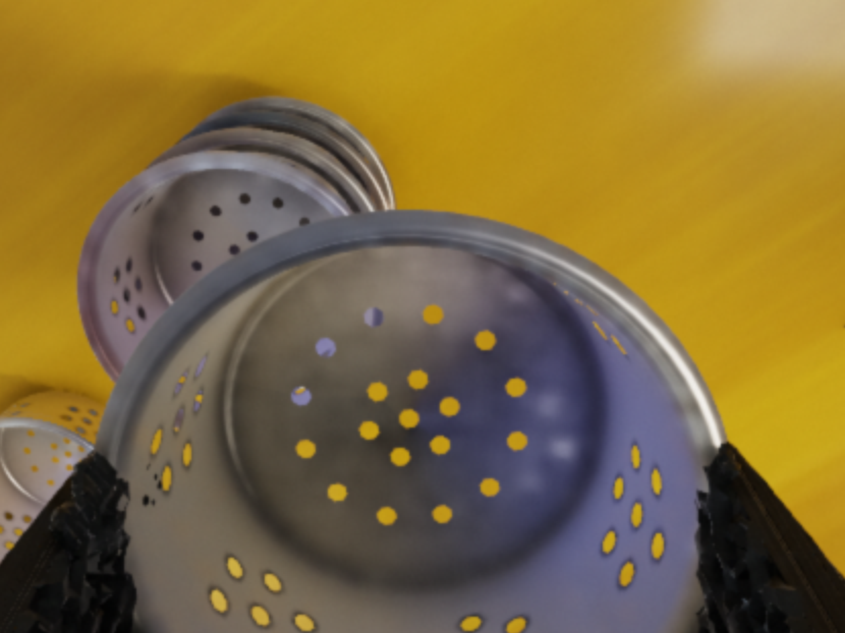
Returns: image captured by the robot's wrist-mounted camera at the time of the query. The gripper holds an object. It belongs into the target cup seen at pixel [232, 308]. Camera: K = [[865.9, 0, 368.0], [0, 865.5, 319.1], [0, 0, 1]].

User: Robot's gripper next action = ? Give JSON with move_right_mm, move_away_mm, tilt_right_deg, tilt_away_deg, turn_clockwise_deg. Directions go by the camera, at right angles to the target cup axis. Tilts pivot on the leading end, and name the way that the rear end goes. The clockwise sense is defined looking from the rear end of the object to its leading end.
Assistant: {"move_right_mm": -37.2, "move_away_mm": 22.8, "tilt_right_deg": 2, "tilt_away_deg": 8, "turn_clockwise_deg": 0}
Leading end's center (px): (409, 417)
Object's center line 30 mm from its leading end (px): (406, 509)
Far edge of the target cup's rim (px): (203, 428)
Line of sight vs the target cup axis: 26 deg
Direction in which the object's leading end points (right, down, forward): [0.05, -0.26, 0.96]
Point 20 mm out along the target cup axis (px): (214, 344)
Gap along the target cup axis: 69.3 mm
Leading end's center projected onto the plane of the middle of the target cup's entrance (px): (412, 264)
